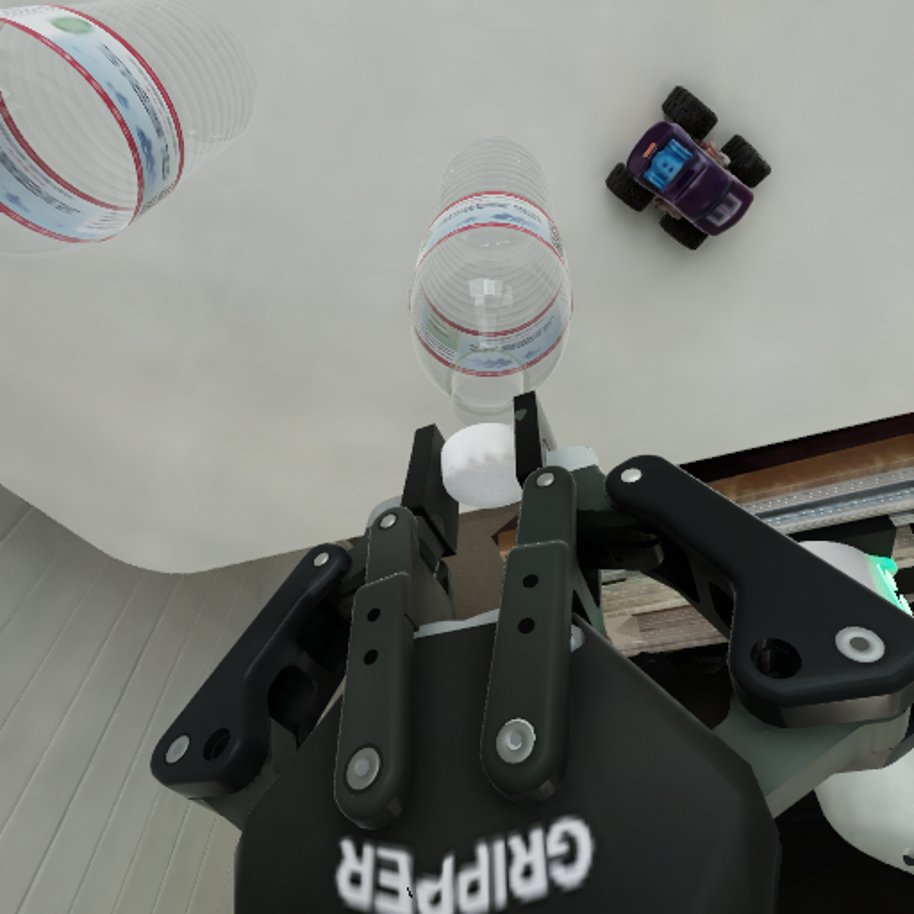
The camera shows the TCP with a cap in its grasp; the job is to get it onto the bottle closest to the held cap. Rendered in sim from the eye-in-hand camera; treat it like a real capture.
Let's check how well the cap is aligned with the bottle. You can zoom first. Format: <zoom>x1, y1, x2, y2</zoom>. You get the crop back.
<zoom>410, 320, 600, 510</zoom>
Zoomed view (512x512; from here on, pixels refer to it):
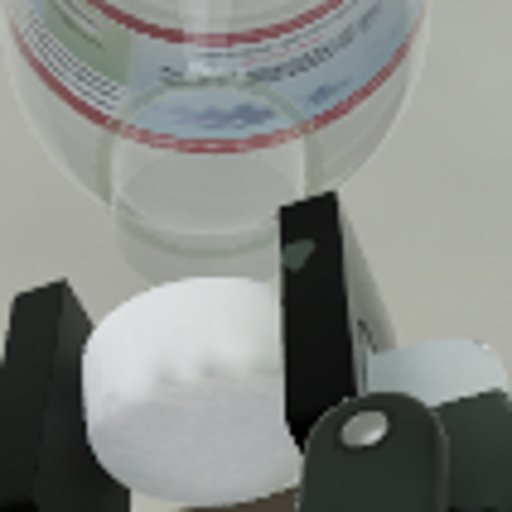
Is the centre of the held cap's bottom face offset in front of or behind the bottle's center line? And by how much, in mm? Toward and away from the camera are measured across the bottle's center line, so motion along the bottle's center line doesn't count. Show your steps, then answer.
Leading end at (208, 359), bottle at (208, 226)
Gap along the axis ≈ 13.3 mm
Pushed straight on, it lands at (208, 282)
Its miss has a component of 56.4 px away from the viewer
Scale that way ≈ 6.43 px/mm
Offset = 56.4 / 6.43 = 8.8 mm
Answer: behind, 8.8 mm
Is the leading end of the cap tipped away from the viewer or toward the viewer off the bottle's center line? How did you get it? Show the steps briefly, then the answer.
Leading end at (208, 359)
10 mm back along its center line: (214, 429)
If it were straight, that would be at (207, 423)
The difference has a component of 6.0 px away from the viewer
At about 6.18 px/mm, that's 6.0 / 6.18 = 1.0 mm
Its rear end leans asin(1.0 / 10) = 6° that way, so its leading end points toward the viewer
Answer: toward
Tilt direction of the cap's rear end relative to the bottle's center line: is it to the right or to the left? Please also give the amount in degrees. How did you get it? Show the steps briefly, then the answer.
Leading end at (208, 359)
10 mm back along its center line: (214, 429)
If it were straight, that would be at (207, 423)
The difference has a component of 6.7 px to the right
At about 9.23 px/mm, that's 6.7 / 9.23 = 0.7 mm
Its rear end leans asin(0.7 / 10) = 4° that way, so its leading end points to the left
Answer: right, 4°
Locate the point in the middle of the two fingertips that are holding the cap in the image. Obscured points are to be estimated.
(210, 312)
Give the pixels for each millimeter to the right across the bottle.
8.7
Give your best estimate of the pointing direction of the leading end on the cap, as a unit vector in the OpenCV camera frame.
[-0.03, -0.77, 0.64]
